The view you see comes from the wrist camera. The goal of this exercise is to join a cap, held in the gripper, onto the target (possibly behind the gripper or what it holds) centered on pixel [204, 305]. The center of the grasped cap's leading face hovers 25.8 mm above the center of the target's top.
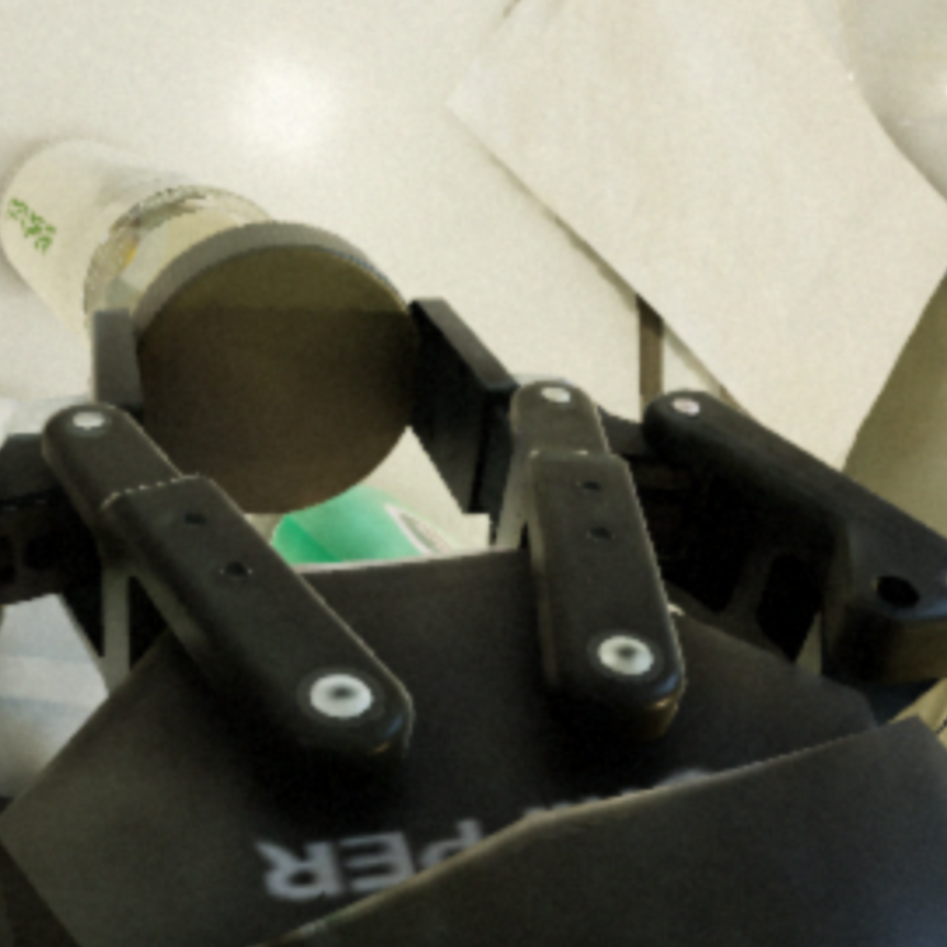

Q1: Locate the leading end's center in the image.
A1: (265, 358)
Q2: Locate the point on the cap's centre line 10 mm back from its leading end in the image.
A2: (277, 382)
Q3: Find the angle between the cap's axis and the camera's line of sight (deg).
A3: 27
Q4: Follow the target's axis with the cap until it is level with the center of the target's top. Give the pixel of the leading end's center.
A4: (210, 319)
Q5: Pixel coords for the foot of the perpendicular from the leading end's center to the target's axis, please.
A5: (259, 343)
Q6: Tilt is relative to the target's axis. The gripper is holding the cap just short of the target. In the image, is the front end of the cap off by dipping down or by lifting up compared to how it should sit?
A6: up
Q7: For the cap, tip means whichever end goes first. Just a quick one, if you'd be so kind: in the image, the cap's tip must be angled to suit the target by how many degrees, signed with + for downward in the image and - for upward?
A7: +6°
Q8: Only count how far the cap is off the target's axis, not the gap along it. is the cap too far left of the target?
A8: no
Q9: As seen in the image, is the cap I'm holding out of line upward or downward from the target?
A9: downward
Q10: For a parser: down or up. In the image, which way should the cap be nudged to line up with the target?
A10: up
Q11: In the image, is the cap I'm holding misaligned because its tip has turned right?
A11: Yes
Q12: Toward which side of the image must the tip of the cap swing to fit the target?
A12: Left
